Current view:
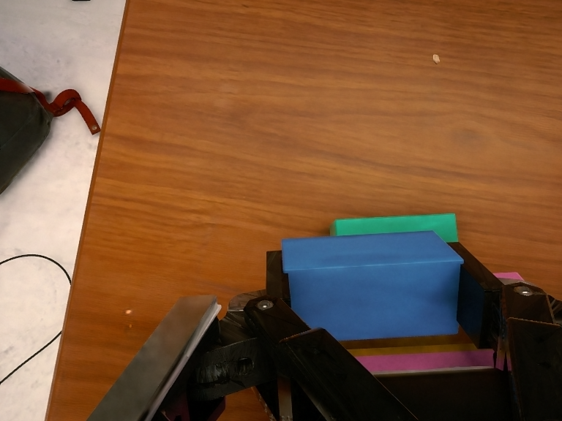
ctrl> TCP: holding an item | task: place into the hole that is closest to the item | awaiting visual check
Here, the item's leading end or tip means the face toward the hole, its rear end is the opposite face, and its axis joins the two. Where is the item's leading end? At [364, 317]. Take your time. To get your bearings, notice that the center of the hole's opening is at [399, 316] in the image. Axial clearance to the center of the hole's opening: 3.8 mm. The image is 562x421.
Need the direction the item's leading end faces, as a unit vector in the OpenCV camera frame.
[0.05, 0.95, 0.30]
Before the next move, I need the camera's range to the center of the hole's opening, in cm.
18.3 cm
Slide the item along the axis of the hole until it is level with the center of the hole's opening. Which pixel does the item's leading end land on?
[364, 325]
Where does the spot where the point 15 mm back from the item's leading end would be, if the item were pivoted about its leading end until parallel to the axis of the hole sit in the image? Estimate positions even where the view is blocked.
[365, 285]
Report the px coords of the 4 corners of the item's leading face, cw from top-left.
[284, 303], [429, 295], [458, 335], [286, 344]
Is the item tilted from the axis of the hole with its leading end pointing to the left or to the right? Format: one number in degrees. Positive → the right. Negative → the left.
+2
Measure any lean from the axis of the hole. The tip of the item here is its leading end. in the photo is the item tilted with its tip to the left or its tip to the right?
right
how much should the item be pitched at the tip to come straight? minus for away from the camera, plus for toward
-8°
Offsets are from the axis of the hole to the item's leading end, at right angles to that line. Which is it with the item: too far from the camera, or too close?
Too close to the camera, 8.1 mm.
